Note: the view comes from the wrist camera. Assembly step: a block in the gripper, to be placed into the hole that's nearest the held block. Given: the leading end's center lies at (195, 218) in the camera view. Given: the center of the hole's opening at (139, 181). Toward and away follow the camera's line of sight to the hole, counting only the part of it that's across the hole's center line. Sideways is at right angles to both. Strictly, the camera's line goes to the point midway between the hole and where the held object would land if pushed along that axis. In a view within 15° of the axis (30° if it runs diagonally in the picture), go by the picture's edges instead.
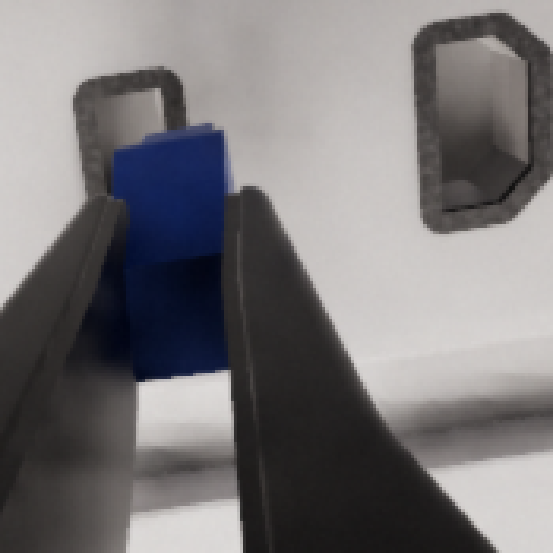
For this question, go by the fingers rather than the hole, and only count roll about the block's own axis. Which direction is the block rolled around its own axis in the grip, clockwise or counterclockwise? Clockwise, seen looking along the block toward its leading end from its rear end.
counterclockwise
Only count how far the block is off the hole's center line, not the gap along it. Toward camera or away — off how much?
2.4 mm away from the camera.
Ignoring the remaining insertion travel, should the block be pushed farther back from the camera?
No.
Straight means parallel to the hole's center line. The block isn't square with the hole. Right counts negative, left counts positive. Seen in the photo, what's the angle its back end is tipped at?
10.0°
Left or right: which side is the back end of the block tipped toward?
Left
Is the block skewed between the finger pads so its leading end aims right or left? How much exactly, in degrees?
0.2 degrees right
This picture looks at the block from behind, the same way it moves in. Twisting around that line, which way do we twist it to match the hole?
Clockwise.
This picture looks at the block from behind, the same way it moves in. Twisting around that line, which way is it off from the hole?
Counterclockwise.
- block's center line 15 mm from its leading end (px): (188, 271)
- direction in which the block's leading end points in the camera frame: [0.16, -0.35, 0.92]
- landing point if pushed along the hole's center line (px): (179, 187)
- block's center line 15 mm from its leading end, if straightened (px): (220, 267)
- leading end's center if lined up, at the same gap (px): (151, 212)
